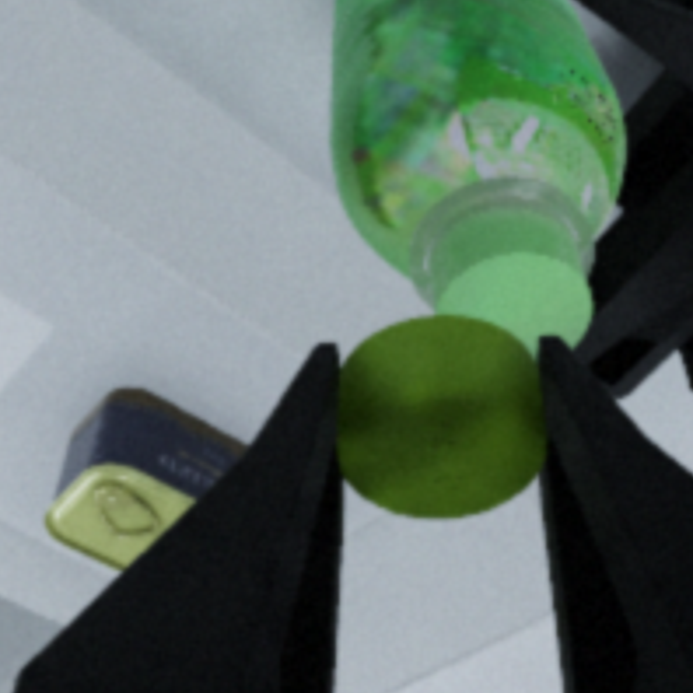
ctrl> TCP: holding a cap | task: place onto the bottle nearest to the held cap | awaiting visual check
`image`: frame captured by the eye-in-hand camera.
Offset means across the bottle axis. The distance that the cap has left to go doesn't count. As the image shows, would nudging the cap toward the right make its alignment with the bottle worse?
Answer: No

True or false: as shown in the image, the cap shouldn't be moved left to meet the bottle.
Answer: True
